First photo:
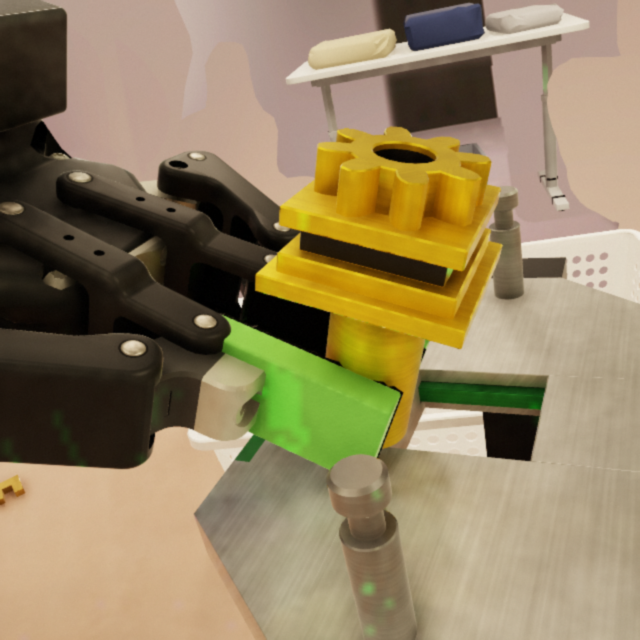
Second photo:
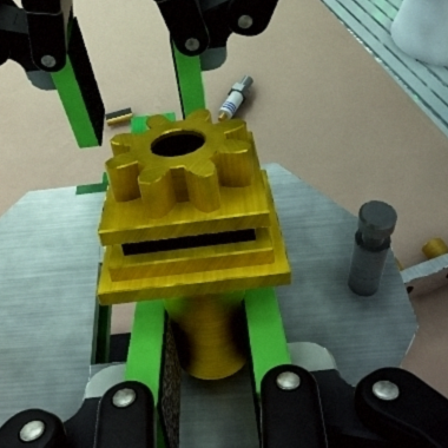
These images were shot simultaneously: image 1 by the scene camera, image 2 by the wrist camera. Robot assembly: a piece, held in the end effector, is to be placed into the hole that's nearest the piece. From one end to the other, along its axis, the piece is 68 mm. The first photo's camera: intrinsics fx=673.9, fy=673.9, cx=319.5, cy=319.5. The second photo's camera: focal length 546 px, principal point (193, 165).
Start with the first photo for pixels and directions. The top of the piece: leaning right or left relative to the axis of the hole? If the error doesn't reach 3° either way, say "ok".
right
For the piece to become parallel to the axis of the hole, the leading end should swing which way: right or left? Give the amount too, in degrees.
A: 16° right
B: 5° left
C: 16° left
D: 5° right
A
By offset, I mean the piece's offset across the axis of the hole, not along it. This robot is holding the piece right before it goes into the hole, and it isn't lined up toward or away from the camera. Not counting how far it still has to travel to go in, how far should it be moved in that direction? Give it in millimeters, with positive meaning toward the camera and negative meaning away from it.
-11.8 mm
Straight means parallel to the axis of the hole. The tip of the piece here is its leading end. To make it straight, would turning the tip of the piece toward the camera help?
Yes
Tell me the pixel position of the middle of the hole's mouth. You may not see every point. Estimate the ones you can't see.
(468, 409)
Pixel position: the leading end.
(363, 419)
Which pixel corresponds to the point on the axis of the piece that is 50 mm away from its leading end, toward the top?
(391, 236)
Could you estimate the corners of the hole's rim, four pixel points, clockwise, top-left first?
(419, 369), (548, 375), (530, 460), (381, 445)
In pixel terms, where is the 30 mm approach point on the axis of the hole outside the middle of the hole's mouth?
(456, 308)
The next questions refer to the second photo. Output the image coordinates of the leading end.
(213, 347)
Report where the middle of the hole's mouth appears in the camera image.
(149, 304)
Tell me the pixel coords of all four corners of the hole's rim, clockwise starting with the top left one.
(99, 262), (201, 251), (208, 353), (90, 364)
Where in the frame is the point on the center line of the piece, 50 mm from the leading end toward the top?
(188, 206)
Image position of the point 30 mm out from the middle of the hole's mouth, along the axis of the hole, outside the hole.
(131, 254)
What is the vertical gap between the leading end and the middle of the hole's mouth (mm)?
9.4 mm
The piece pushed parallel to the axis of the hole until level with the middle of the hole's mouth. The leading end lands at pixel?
(216, 360)
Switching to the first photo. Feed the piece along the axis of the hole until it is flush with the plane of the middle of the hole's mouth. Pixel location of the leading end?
(369, 449)
